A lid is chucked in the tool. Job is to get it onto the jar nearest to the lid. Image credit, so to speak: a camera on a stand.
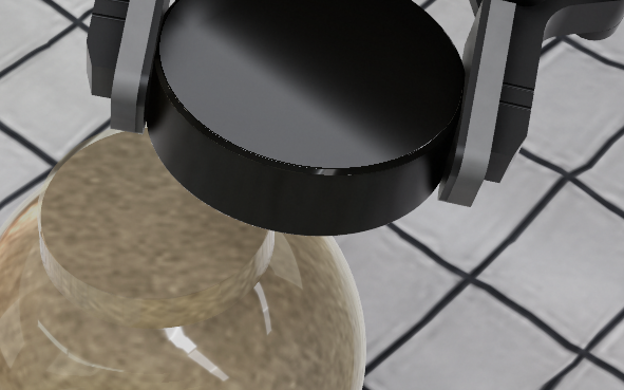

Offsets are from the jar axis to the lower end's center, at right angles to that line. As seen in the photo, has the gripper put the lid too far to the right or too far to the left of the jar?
It has put it too far to the right.
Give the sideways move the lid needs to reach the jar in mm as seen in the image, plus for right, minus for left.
-31 mm
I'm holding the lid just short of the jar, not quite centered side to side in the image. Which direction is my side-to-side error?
Rightward.
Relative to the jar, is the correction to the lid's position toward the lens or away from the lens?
Away from the lens
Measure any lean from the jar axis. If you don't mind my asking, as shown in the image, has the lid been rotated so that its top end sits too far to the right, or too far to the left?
Its top end sits 8° too far to the right.
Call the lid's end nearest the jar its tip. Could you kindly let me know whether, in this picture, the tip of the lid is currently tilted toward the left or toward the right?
The tip is tilted toward the left.
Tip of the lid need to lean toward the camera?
No
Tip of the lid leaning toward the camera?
Yes
